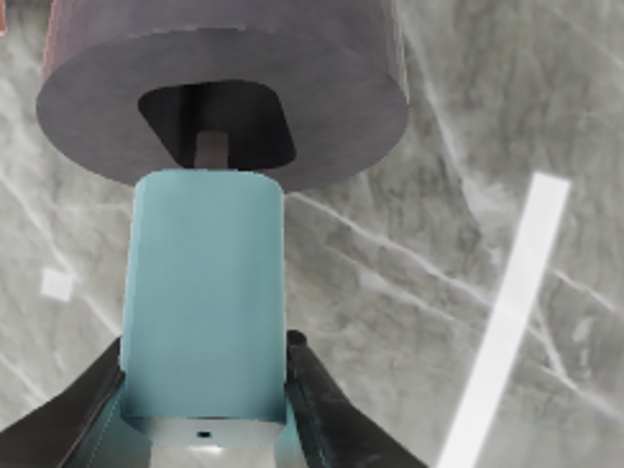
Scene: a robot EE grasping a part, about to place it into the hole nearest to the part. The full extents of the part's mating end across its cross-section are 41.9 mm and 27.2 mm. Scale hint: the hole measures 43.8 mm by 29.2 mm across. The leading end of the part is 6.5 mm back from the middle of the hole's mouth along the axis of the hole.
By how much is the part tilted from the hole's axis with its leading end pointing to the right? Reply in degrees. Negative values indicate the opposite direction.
1
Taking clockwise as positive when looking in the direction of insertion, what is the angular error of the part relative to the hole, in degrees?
13°
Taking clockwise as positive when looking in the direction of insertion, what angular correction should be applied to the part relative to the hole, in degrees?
-13°
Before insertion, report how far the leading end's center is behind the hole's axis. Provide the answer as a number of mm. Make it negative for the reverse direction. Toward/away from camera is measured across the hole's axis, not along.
-6
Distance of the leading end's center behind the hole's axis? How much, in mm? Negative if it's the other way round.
-6
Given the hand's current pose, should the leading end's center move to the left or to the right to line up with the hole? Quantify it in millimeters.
right, 2 mm
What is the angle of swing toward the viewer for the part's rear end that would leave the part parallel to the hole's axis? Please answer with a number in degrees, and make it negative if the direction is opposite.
-5
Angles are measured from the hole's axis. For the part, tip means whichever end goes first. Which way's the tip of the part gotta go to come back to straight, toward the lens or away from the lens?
Toward
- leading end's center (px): [213, 148]
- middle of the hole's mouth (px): [222, 132]
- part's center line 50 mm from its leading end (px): [204, 388]
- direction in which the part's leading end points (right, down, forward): [0.01, -0.92, 0.39]
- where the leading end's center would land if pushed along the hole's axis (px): [214, 120]
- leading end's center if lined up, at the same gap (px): [221, 159]
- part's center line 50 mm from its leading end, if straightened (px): [208, 392]
